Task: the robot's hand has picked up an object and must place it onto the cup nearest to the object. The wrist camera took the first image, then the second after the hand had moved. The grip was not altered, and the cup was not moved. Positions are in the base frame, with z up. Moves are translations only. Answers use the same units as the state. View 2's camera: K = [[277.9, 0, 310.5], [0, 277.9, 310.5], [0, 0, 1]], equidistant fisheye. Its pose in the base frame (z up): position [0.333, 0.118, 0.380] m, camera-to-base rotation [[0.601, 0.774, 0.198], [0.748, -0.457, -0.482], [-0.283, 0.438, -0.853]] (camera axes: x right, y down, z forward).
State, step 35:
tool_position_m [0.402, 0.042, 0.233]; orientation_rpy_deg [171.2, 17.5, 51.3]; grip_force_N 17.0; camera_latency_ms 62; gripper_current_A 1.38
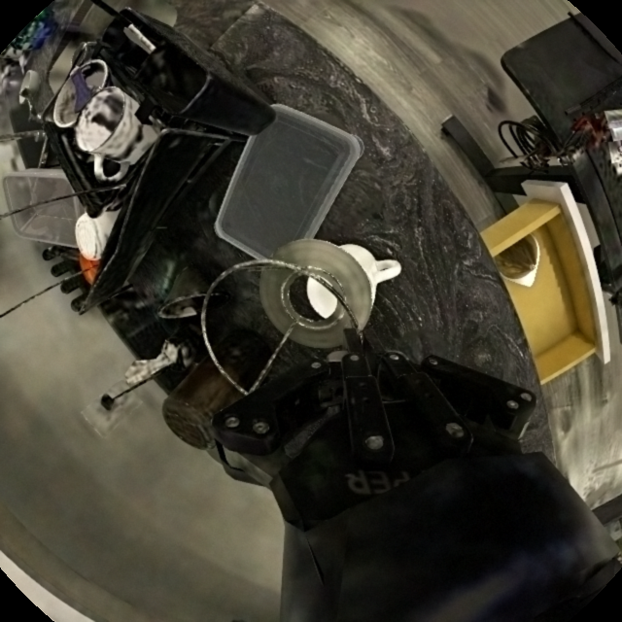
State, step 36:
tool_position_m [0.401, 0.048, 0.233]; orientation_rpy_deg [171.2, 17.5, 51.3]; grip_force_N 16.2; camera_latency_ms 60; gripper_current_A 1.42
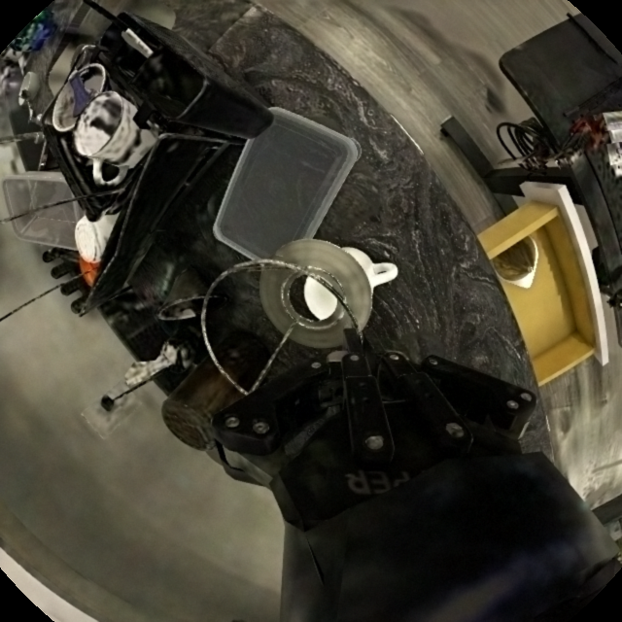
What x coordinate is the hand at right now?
0.401

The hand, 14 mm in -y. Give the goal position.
[0.401, 0.034, 0.233]
